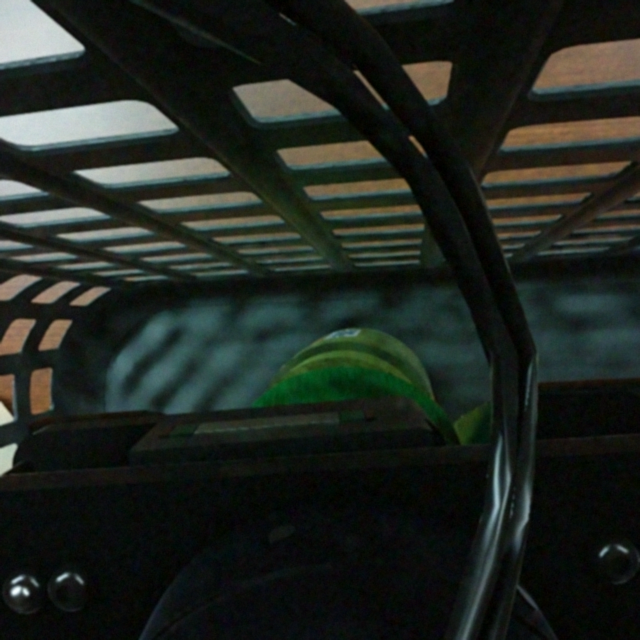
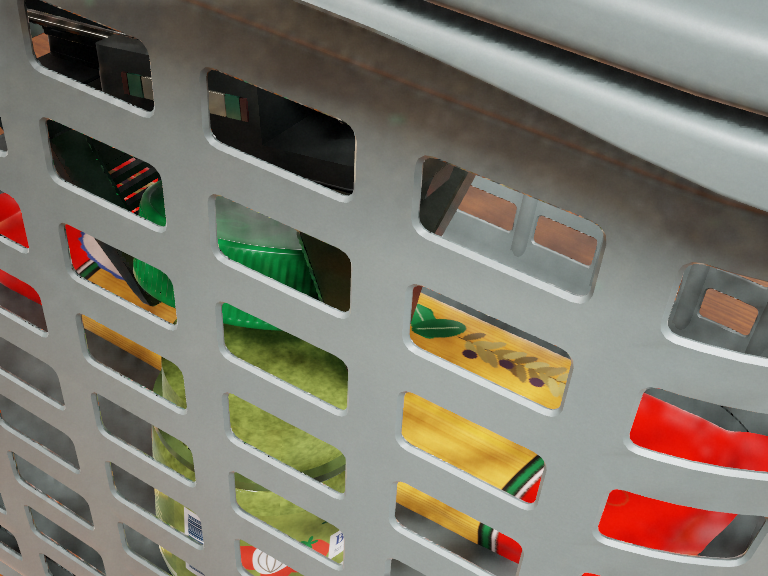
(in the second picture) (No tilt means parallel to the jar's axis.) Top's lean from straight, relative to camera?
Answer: 18° away from the camera.
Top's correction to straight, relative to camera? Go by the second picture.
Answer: 18° toward the camera.
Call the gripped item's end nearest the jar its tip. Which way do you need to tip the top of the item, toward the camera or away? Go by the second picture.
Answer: toward
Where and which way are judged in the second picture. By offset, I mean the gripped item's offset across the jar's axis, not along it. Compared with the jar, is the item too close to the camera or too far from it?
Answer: Too far
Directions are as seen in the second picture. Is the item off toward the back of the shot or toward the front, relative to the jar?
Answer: Toward the back
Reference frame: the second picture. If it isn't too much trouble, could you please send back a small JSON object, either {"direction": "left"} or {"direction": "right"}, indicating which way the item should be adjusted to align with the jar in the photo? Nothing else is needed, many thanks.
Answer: {"direction": "right"}
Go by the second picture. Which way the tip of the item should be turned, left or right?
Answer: It should be turned to the right.
